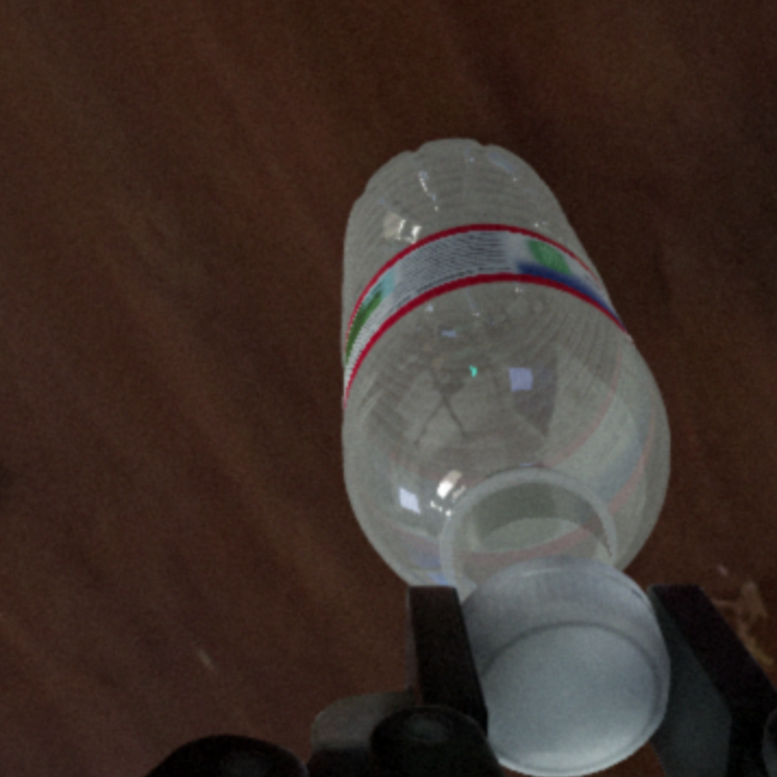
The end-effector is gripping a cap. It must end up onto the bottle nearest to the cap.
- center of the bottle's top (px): (537, 584)
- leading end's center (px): (551, 644)
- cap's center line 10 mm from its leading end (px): (564, 690)
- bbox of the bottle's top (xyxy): [459, 516, 614, 649]
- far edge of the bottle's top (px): (552, 647)
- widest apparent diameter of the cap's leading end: 212 px
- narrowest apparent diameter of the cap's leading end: 171 px
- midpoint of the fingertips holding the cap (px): (548, 648)
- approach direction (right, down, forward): [-0.01, -0.42, 0.91]
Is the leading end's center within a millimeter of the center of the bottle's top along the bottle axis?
no
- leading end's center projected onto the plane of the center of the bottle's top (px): (526, 542)
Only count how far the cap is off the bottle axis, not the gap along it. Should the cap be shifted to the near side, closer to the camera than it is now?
No
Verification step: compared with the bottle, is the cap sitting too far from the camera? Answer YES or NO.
NO
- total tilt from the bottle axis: 1°
